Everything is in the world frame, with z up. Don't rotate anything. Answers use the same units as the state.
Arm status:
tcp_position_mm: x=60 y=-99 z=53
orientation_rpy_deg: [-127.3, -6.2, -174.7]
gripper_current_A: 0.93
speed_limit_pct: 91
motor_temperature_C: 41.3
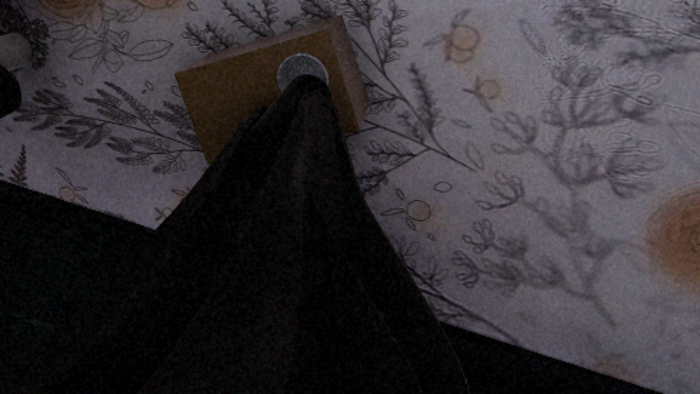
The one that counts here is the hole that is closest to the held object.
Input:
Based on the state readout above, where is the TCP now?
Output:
x=60 y=-99 z=53
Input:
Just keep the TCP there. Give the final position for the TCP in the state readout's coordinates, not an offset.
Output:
x=60 y=-99 z=53
